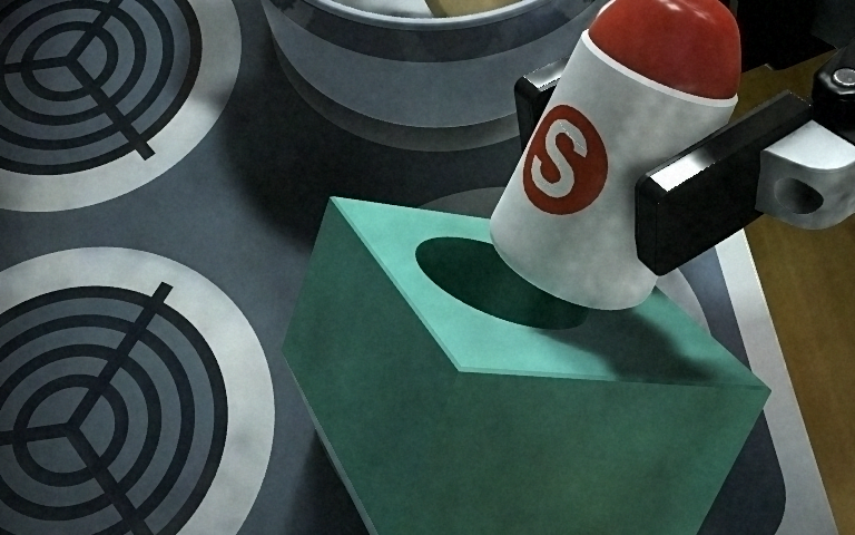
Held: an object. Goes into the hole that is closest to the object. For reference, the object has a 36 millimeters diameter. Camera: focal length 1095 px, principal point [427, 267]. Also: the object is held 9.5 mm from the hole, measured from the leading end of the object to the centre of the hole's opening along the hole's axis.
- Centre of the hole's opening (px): [502, 280]
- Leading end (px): [566, 262]
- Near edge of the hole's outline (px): [486, 313]
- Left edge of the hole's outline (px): [417, 246]
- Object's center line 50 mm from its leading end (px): [671, 41]
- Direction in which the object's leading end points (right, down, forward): [-0.33, 0.82, 0.48]
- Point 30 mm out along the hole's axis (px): [553, 151]
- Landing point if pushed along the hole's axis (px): [550, 301]
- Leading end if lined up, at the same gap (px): [518, 241]
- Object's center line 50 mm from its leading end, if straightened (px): [663, 32]
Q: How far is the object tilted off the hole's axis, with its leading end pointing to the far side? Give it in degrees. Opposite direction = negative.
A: 6
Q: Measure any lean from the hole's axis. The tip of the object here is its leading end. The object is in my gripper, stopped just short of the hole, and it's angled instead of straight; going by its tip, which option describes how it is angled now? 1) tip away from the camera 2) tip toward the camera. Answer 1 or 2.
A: 1
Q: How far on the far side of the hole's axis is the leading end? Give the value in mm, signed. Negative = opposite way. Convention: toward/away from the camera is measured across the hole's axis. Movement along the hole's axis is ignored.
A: -1.0
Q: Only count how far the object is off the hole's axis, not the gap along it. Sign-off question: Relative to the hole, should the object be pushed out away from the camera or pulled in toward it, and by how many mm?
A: Out away from the camera, 1.0 mm
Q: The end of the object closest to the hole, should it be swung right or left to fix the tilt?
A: It should be swung right.
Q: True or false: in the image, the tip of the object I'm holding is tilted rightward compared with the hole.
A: False
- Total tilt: 7°
